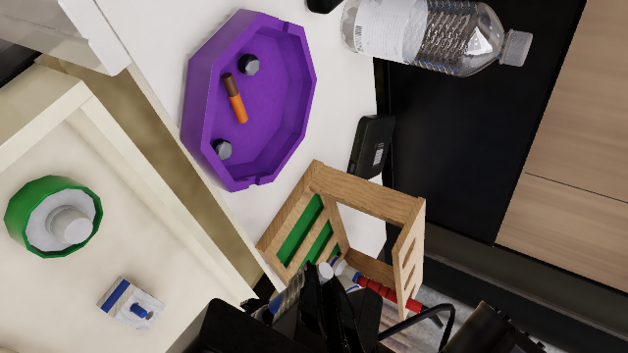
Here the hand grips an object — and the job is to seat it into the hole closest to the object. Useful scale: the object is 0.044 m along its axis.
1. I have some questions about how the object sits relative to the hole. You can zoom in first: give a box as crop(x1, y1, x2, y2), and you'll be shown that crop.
crop(220, 253, 320, 353)
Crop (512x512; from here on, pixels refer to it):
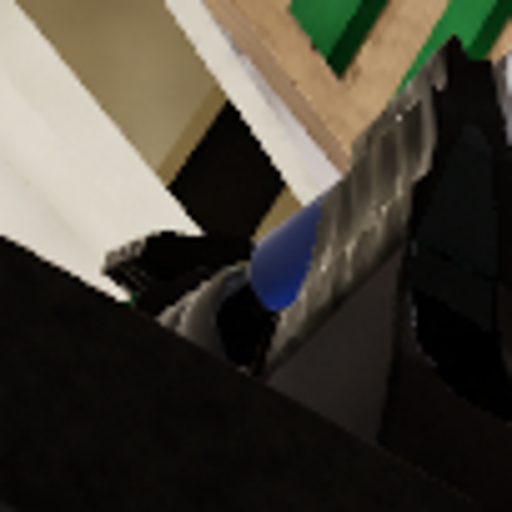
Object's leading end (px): (280, 278)
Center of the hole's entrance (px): (264, 323)
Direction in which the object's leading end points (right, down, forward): [-0.60, 0.58, 0.56]
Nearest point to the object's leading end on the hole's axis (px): (300, 299)
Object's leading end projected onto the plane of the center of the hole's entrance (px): (245, 302)

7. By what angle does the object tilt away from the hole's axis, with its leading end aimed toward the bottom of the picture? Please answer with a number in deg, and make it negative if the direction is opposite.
9

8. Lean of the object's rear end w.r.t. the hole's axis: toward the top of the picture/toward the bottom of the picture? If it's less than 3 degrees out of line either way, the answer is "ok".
Up

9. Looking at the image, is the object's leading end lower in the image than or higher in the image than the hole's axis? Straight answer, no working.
Higher

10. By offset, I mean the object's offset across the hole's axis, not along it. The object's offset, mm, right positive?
-2.3 mm

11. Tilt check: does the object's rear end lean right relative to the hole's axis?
Yes

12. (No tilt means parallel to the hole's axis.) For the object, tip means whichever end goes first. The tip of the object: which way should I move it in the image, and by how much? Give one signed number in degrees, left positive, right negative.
-10°
